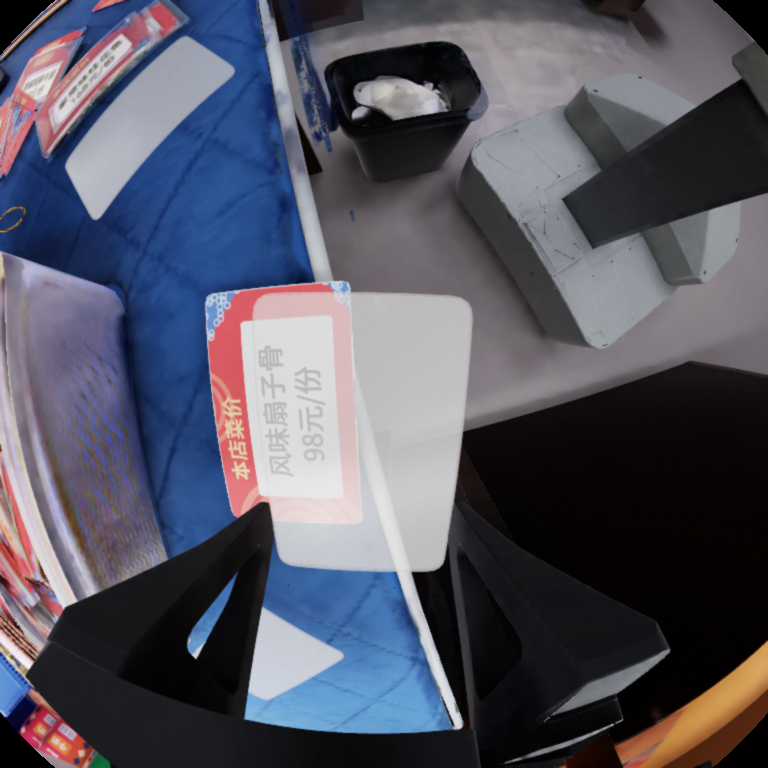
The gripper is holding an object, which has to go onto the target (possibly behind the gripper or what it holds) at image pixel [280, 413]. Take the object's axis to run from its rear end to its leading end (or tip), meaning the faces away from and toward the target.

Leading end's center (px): (359,456)
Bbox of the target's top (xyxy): [203, 278, 364, 524]
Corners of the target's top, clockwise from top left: (203,293), (351,278), (364,524), (232,518)
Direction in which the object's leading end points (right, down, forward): [0.00, -0.26, 0.96]
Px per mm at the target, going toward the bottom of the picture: 2.7
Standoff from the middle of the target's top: 18 mm
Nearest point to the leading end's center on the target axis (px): (262,427)
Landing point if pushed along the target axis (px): (364,437)
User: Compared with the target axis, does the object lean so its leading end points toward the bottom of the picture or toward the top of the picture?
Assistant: Up
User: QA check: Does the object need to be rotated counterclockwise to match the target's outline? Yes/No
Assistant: Yes
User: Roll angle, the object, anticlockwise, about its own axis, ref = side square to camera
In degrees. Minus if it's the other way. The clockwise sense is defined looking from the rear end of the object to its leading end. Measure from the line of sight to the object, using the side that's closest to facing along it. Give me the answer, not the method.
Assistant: 7
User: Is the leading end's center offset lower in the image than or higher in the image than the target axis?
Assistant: Lower
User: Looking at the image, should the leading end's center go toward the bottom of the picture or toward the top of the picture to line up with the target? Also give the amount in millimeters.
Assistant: Up, 8 mm
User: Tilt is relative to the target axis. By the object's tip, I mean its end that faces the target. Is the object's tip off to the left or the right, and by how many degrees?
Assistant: The left, 2°
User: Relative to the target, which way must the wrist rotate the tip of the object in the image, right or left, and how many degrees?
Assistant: Right, 2 degrees
